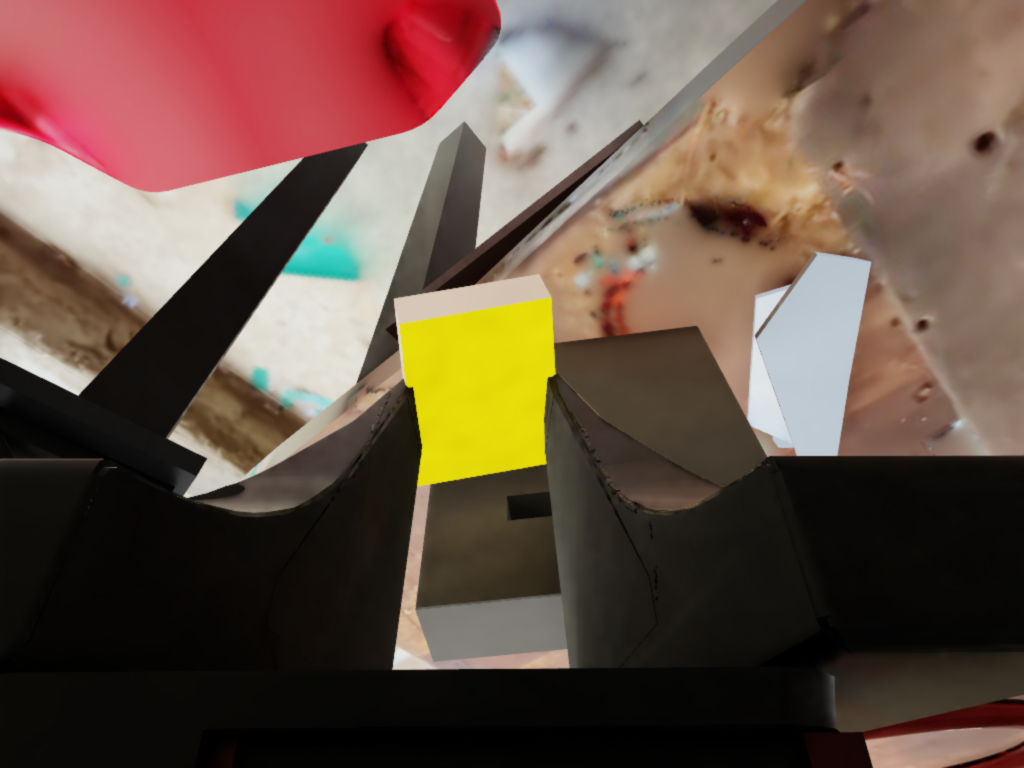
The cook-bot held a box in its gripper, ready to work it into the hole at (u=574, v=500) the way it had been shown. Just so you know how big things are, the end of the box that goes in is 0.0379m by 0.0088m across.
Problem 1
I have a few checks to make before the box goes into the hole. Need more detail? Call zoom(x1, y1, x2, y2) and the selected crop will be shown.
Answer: zoom(260, 190, 730, 660)
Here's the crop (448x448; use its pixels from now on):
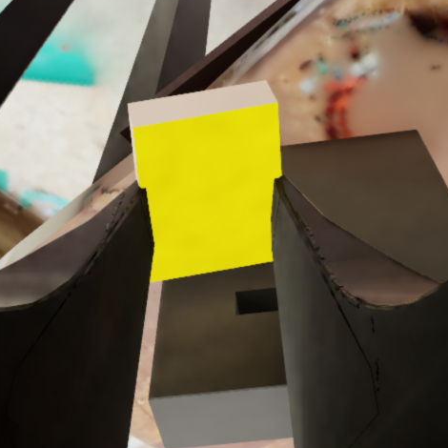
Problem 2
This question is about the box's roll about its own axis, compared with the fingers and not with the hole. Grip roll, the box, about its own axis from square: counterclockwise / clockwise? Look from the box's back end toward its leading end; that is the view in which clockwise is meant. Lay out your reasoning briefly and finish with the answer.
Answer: Across its leading end, its midline runs from (147, 269) to (281, 247)
Square in the fingers, that would run from (146, 256) to (284, 259)
So it's rolled about 14° counterclockwise
Answer: counterclockwise
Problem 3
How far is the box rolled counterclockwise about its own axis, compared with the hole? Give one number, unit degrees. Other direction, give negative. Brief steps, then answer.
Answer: Across its leading end, its midline runs from (147, 269) to (281, 247)
Matched to the hole, that would run from (146, 257) to (284, 259)
So it's rolled about 13° counterclockwise
Answer: 13
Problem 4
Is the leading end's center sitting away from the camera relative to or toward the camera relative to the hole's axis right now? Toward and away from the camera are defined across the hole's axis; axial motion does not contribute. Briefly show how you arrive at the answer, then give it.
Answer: Leading end at (215, 258), hole at (300, 296)
Gap along the axis ≈ 21.1 mm
Pushed straight in, it lands at (226, 311)
Its miss has a component of 4.5 px toward the camera
Scale that way ≈ 2.48 px/mm
Offset = 4.5 / 2.48 = 1.8 mm
Answer: toward
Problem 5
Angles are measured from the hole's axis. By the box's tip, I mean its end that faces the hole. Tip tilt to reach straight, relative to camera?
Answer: 9° toward the camera.
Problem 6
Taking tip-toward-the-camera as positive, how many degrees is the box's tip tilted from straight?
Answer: -9 degrees
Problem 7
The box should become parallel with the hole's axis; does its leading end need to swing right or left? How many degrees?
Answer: right, 9°
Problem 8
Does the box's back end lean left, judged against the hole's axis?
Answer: no
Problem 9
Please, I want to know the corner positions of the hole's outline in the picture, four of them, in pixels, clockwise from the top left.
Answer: (235, 291), (362, 278), (368, 300), (235, 315)
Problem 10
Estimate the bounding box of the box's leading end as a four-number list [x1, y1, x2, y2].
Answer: [144, 235, 286, 282]
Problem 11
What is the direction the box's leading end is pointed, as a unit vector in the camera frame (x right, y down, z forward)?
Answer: [-0.05, 0.74, 0.67]
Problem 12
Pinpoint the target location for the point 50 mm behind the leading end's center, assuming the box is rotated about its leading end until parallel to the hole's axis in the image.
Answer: (182, 94)
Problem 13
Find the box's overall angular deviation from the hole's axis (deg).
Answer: 13°
